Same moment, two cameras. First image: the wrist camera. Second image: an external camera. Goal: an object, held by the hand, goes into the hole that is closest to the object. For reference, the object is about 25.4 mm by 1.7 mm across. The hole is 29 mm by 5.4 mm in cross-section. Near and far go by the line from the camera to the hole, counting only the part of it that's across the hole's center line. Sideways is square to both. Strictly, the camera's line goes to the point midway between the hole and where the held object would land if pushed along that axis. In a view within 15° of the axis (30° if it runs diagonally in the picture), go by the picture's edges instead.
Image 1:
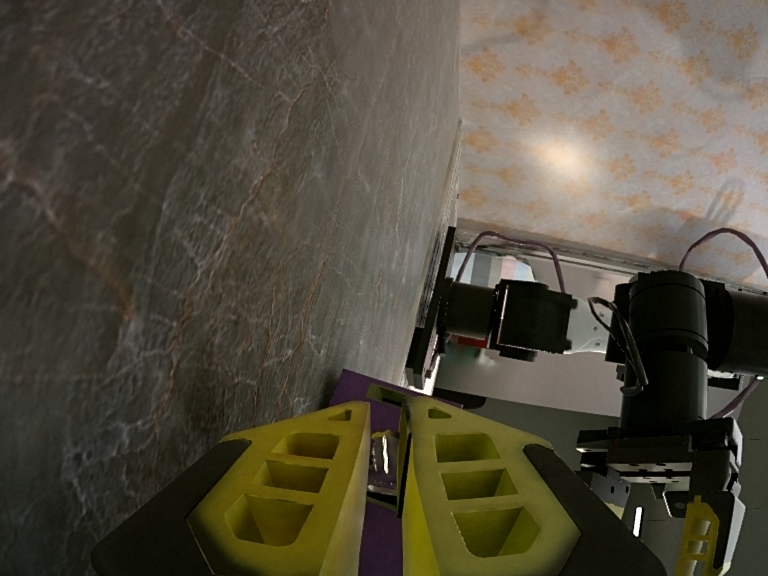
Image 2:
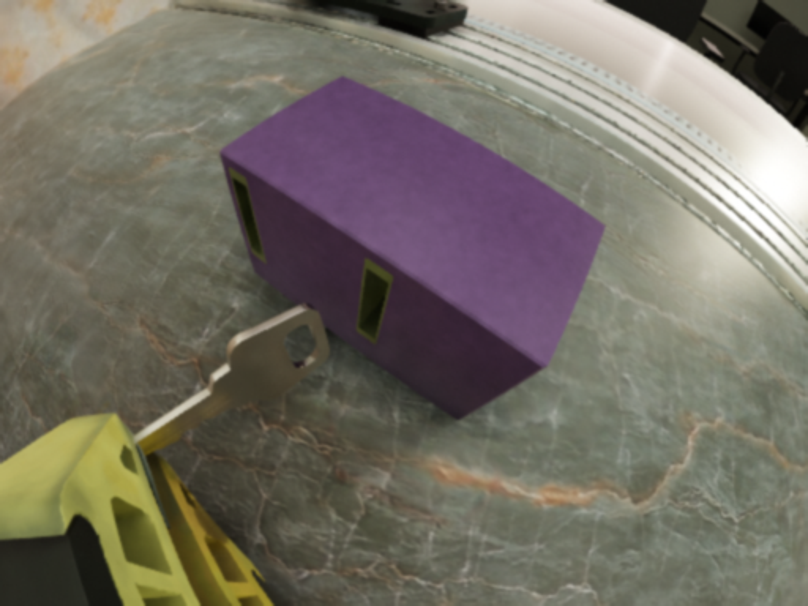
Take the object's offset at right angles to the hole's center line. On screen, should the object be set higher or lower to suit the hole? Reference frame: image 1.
lower
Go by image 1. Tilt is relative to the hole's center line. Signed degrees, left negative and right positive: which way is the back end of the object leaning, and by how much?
+5°
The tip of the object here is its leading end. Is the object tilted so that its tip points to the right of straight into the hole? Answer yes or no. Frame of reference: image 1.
no
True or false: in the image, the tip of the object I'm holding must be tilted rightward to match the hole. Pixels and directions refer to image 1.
True
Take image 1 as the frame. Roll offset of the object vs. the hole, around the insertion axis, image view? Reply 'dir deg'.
ccw 11
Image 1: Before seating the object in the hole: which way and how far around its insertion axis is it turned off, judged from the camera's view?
counterclockwise 11°
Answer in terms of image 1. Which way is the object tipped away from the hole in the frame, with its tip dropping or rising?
dropping
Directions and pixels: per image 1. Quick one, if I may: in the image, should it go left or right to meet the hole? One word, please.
left
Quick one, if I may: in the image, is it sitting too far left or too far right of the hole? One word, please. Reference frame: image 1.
right
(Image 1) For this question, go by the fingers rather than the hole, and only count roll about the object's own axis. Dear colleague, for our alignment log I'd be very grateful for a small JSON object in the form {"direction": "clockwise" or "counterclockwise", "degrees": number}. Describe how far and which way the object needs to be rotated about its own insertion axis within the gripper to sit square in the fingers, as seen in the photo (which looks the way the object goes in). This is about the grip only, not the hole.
{"direction": "counterclockwise", "degrees": 9}
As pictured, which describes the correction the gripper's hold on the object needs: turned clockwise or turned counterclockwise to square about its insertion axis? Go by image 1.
It needs to be turned counterclockwise.
